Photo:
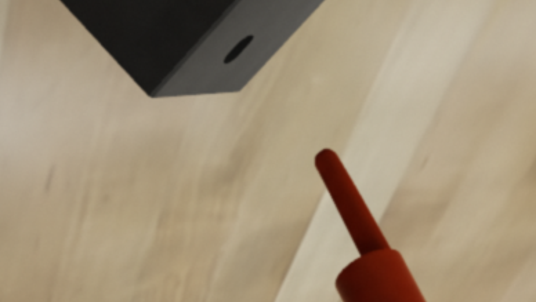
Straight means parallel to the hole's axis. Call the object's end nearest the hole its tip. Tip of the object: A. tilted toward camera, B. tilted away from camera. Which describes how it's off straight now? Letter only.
B

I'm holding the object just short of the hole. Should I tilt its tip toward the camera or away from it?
Toward the camera.

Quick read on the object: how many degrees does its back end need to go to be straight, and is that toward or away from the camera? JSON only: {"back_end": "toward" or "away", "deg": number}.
{"back_end": "away", "deg": 27}

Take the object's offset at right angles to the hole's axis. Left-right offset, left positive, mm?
1.6 mm

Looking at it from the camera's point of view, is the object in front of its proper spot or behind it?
front

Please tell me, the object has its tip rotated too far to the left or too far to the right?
Too far to the right.
